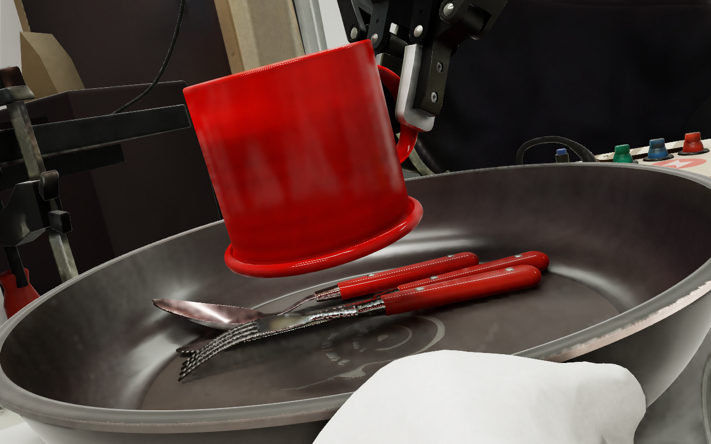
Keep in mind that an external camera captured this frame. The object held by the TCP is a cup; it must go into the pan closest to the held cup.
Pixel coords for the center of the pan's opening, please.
[354, 239]

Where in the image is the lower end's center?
[325, 236]

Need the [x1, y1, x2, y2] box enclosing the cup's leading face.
[230, 201, 422, 281]

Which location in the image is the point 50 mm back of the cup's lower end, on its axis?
[295, 130]

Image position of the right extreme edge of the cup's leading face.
[421, 210]

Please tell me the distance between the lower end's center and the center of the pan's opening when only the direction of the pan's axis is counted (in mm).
5 mm

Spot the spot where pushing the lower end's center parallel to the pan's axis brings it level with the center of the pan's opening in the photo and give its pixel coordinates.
[328, 247]

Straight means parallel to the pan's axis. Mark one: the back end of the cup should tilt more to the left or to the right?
right

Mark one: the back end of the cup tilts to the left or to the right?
left

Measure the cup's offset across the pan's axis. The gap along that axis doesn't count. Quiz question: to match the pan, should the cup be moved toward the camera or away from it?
Away from it

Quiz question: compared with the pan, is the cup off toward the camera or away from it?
Toward it

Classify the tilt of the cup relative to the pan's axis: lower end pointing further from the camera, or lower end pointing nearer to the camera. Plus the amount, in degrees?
Further, 5 deg

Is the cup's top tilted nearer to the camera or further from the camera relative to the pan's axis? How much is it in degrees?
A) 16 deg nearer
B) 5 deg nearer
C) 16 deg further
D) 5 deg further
B
